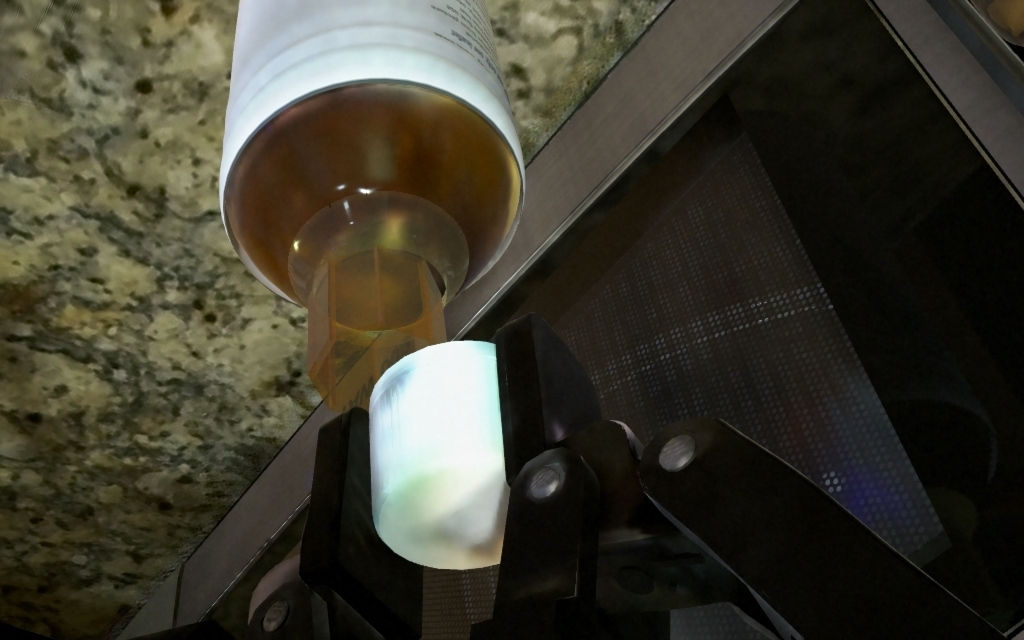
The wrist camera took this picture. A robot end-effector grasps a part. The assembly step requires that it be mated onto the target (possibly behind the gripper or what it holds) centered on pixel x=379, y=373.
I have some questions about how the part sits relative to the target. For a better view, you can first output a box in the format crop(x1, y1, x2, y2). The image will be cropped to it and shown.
crop(280, 150, 770, 640)
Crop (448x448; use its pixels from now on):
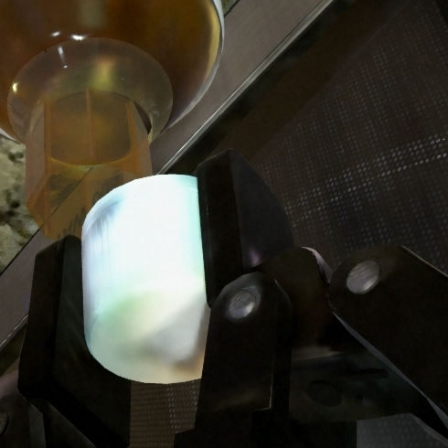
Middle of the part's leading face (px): (163, 231)
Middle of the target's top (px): (91, 204)
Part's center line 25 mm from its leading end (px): (178, 341)
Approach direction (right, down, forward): [-0.13, -0.66, 0.74]
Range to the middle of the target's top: 20.8 cm
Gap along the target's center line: 11.9 mm
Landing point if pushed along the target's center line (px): (158, 187)
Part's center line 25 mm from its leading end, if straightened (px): (177, 336)
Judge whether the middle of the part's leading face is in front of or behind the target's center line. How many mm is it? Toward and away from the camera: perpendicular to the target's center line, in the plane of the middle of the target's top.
In front, 2.7 mm
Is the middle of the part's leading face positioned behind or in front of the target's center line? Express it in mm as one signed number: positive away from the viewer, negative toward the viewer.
-2.7
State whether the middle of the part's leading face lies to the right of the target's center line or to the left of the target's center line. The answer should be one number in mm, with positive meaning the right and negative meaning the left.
13.2
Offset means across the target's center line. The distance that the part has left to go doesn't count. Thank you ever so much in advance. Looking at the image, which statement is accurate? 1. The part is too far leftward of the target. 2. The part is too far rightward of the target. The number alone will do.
2
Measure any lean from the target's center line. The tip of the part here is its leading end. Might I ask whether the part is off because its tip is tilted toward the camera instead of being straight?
Yes
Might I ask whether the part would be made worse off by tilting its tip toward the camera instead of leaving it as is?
Yes
